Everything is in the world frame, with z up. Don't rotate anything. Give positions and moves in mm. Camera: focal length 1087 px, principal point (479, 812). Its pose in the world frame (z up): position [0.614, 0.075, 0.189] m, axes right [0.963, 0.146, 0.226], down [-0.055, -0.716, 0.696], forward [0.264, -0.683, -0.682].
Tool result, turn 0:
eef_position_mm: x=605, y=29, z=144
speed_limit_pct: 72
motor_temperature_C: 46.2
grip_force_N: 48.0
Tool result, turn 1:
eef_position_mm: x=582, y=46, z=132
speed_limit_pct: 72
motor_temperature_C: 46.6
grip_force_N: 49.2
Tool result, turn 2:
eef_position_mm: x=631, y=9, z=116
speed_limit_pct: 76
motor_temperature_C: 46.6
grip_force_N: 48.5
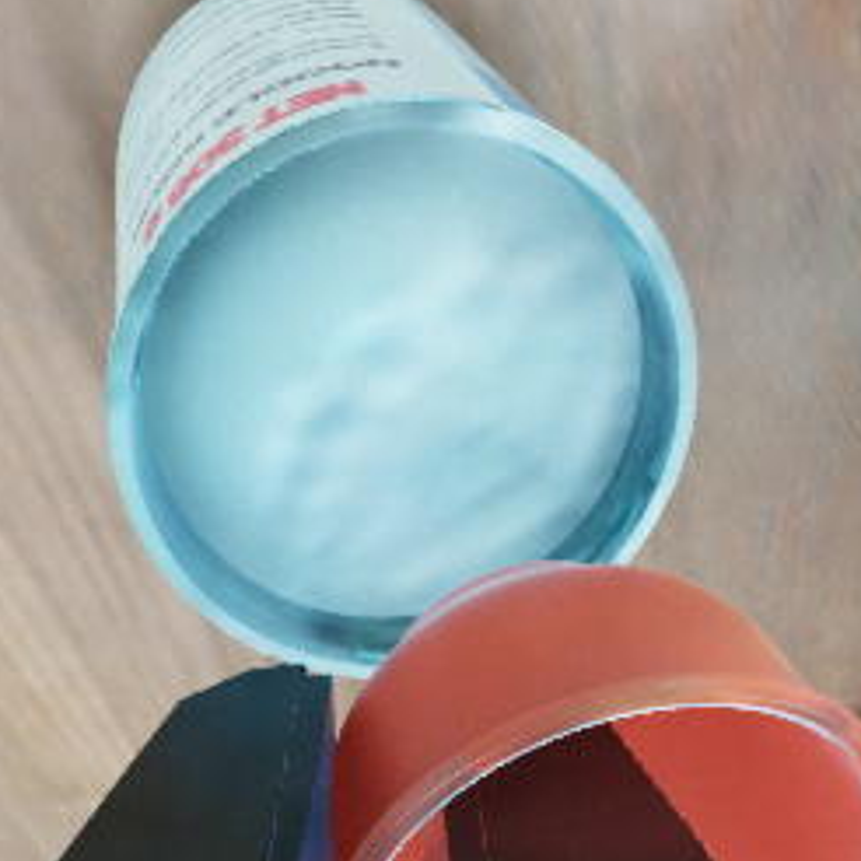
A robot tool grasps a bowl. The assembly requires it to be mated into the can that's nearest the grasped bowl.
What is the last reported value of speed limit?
76%
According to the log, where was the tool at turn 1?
x=582, y=46, z=132
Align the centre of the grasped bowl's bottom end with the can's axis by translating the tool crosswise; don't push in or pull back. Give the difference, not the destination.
x=-7, y=11, z=0
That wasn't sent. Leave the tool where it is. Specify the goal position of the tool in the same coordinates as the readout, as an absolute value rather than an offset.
x=631, y=9, z=116
